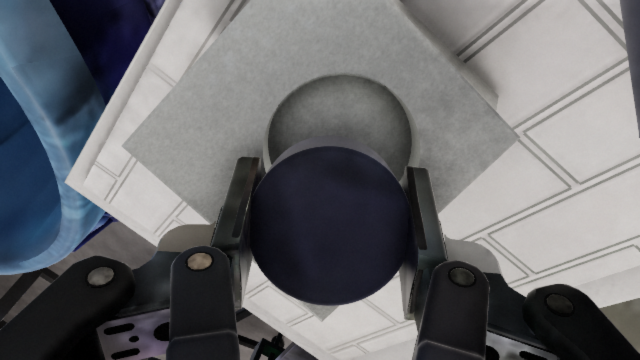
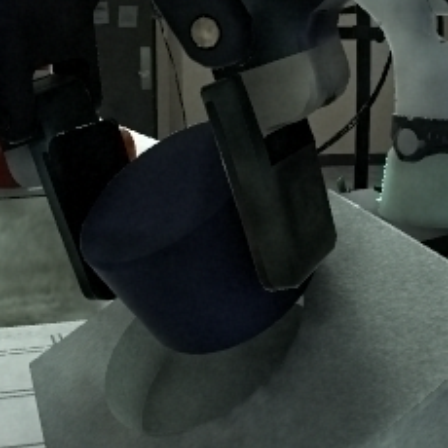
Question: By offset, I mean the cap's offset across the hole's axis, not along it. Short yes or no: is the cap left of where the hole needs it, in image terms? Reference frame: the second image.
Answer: No
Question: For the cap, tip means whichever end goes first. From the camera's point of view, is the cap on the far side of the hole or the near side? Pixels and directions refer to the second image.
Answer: The far side
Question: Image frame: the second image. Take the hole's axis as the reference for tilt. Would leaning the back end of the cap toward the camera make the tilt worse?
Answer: Yes
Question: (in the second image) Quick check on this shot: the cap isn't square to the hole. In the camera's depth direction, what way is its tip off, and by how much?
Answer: Away from the camera, 3°
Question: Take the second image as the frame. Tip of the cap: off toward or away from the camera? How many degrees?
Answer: Away, 3°
